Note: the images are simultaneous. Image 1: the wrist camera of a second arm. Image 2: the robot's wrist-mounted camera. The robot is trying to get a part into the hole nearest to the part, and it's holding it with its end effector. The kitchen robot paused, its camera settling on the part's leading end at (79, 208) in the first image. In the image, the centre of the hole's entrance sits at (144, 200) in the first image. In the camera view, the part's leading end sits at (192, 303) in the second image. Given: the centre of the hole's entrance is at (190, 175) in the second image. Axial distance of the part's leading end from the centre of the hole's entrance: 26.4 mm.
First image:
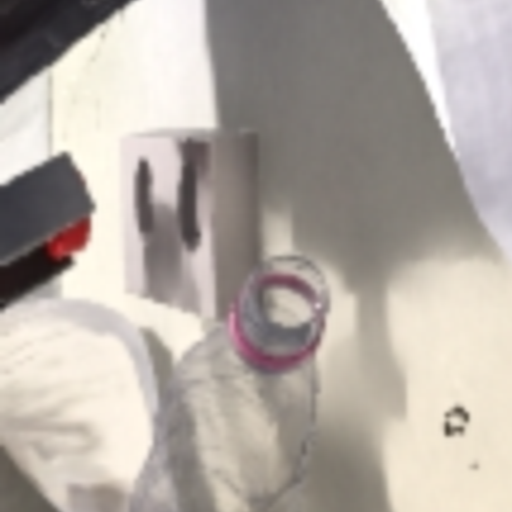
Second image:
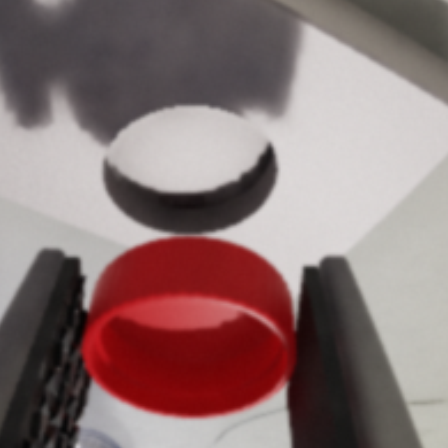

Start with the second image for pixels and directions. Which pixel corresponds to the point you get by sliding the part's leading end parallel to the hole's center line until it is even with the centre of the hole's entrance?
(190, 184)
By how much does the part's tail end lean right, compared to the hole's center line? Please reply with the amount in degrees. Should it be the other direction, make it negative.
-3
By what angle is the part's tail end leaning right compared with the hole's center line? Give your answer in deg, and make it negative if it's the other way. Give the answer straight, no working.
-3
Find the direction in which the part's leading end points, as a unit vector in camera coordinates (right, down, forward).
[0.13, -0.55, 0.83]
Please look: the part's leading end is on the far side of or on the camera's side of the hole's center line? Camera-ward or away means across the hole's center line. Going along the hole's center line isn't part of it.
Far side
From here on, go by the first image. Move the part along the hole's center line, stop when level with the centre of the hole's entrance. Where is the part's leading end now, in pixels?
(143, 195)
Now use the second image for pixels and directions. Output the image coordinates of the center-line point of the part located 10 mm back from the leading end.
(188, 356)
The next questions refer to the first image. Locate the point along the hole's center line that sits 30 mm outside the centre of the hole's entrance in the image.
(71, 215)
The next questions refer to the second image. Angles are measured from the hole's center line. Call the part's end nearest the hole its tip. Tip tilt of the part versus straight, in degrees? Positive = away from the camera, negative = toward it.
+5°
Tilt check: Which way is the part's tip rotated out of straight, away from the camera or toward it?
The tip is rotated 5° away from the camera.
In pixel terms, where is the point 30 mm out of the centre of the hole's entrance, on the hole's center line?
(192, 314)
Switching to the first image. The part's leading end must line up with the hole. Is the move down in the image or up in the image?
Down
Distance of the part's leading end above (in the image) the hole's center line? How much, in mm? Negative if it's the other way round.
2
